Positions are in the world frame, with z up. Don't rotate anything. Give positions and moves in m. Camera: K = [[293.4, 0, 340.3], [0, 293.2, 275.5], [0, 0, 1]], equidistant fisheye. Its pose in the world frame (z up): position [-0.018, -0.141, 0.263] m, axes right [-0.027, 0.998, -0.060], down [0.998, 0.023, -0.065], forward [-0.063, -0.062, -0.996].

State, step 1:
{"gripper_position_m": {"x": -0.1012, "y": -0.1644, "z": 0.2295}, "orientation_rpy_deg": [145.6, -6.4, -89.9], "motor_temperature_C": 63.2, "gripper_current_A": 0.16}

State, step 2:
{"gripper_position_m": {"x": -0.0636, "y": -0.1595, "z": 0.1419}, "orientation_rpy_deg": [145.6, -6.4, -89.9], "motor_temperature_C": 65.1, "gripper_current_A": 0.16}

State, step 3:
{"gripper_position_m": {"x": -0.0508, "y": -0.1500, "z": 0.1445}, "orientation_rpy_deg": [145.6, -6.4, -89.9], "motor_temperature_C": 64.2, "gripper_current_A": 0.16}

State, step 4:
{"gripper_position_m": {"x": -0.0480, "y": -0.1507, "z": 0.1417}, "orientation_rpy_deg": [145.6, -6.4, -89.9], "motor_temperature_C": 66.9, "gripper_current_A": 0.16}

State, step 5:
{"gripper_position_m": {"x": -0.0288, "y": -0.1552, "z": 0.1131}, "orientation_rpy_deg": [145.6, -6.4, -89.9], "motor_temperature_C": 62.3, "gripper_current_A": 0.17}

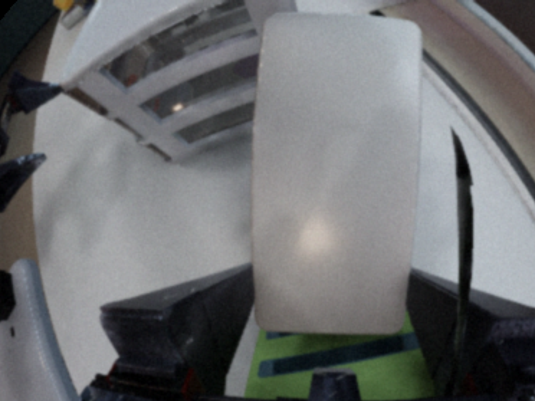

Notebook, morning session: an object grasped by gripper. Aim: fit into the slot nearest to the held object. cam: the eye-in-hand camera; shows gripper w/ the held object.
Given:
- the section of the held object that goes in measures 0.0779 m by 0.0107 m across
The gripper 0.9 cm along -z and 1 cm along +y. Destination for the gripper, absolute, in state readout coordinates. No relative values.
{"x": -0.0288, "y": -0.1452, "z": 0.1041}

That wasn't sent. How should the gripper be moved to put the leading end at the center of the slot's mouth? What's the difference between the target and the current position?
{"x": 0.0169, "y": 0.0033, "z": -0.0149}
